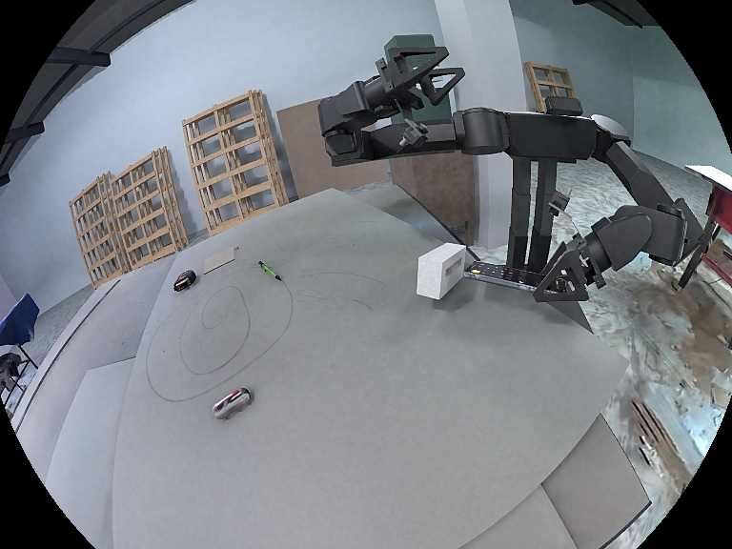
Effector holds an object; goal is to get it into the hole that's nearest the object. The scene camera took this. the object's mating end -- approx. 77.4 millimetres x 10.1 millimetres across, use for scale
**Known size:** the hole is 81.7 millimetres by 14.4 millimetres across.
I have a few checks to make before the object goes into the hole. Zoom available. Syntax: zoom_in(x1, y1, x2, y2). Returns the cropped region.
zoom_in(370, 160, 580, 370)
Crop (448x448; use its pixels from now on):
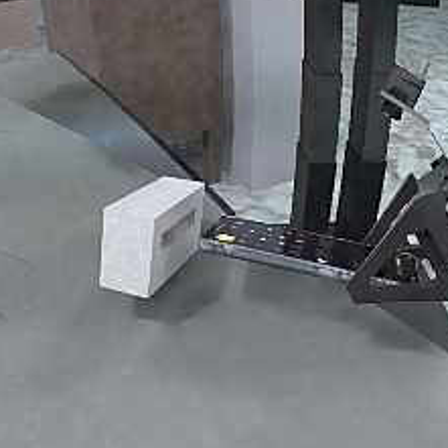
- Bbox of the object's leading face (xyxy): [195, 214, 221, 248]
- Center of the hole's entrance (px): (179, 228)
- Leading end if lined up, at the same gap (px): (207, 234)
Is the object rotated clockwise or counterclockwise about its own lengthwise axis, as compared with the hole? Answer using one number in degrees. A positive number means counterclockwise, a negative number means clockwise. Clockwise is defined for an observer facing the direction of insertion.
-1
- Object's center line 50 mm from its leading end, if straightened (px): (272, 243)
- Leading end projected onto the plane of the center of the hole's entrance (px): (182, 224)
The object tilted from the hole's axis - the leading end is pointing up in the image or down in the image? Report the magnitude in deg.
0°
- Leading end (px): (209, 230)
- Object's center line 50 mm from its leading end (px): (272, 243)
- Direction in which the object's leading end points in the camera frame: [-0.79, -0.20, 0.57]
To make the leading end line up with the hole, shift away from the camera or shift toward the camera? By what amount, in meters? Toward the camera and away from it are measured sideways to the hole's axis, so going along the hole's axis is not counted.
Hard to tell from this view: somewhere between 0.0210 m toward and 0.0020 m away. I'd look again from closer, or from another side.
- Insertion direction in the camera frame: [-0.80, -0.20, 0.57]
